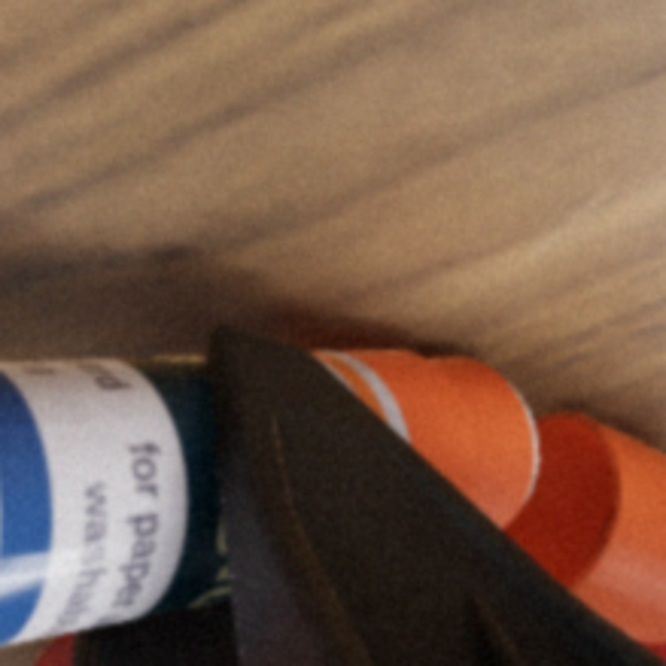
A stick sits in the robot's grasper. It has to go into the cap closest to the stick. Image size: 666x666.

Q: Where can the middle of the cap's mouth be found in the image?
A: (544, 503)
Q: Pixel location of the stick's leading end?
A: (478, 444)
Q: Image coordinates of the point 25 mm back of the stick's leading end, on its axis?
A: (345, 460)
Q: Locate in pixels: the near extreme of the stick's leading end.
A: (543, 464)
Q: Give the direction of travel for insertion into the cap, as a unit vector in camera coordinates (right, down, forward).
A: [0.79, 0.39, 0.47]
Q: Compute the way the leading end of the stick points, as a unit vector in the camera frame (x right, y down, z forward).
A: [0.75, 0.05, 0.66]
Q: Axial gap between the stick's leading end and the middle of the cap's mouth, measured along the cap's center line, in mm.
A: 12.4 mm
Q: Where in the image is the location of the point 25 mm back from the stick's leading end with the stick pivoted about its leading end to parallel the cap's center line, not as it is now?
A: (334, 383)
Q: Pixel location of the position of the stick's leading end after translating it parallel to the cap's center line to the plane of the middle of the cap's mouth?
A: (542, 471)
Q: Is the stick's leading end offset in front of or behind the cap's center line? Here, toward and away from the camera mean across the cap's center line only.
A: Behind
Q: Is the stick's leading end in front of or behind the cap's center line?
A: Behind
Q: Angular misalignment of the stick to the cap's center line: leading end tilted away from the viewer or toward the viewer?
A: Away
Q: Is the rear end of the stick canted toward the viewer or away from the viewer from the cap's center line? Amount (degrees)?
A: 13.0 deg toward
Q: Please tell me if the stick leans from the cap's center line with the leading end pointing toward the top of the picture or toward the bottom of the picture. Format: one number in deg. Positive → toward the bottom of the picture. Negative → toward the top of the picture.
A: -18.6
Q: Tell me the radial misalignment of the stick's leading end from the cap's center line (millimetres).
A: 4.6
